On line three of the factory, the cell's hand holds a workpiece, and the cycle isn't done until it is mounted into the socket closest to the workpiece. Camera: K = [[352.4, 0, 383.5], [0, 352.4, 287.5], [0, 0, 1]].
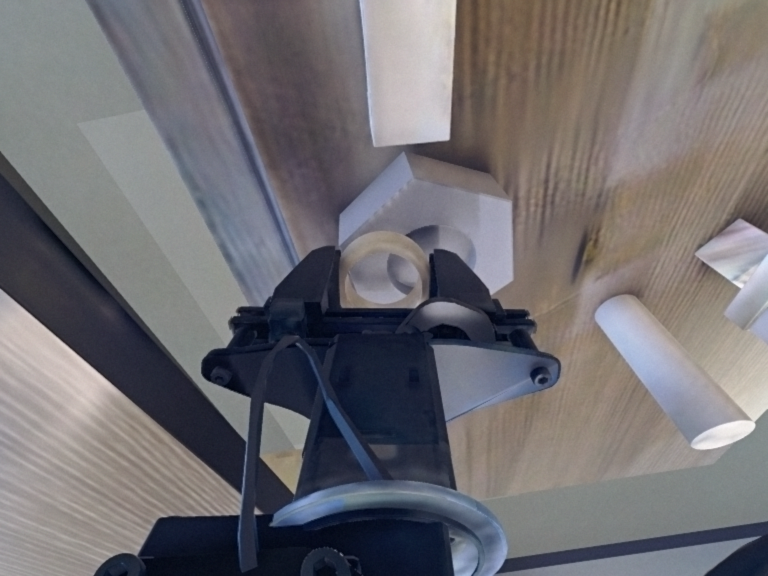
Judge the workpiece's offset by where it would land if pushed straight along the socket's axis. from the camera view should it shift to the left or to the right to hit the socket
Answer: to the right
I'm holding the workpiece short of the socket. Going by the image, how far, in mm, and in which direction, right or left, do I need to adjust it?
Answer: 23.0 mm, right
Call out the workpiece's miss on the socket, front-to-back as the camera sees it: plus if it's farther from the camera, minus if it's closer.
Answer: -8.1 mm
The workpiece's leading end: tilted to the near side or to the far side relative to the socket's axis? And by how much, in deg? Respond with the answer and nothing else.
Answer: 12° to the far side
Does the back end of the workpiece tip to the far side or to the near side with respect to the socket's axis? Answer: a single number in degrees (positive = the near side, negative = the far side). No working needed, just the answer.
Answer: 12
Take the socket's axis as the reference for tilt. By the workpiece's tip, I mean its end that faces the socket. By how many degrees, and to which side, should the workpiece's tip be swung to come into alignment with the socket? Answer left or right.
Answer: 2 degrees, left
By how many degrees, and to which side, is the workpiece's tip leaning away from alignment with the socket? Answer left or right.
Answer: 2 degrees, right
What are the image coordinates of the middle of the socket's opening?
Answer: [431, 264]
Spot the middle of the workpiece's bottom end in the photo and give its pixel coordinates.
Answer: [383, 272]
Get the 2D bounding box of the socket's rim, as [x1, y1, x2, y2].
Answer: [386, 224, 476, 299]
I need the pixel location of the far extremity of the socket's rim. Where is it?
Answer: [437, 297]
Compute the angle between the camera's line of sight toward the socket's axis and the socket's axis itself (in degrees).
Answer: 37
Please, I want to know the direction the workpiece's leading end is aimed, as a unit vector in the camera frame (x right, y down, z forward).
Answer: [0.00, -0.47, 0.88]
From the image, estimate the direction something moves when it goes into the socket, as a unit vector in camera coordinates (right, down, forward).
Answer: [-0.08, -0.63, 0.77]
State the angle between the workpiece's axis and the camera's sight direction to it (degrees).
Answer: 25
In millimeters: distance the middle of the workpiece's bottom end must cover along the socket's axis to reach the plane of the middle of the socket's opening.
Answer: 8.4 mm
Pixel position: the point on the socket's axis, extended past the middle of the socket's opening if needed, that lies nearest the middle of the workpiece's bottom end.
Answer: [435, 275]
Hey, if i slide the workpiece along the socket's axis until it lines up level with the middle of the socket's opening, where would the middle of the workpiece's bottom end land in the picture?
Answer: [381, 262]
